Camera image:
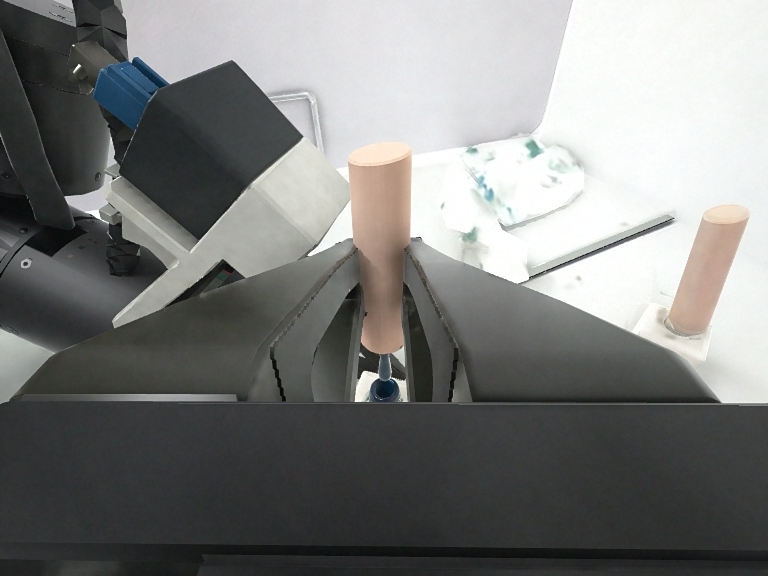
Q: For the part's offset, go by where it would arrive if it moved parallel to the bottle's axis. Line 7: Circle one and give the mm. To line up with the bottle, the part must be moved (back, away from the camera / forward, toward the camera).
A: Back, away from the camera, 2 mm
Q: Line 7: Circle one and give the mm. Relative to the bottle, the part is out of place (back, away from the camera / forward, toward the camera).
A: Forward, toward the camera, 2 mm
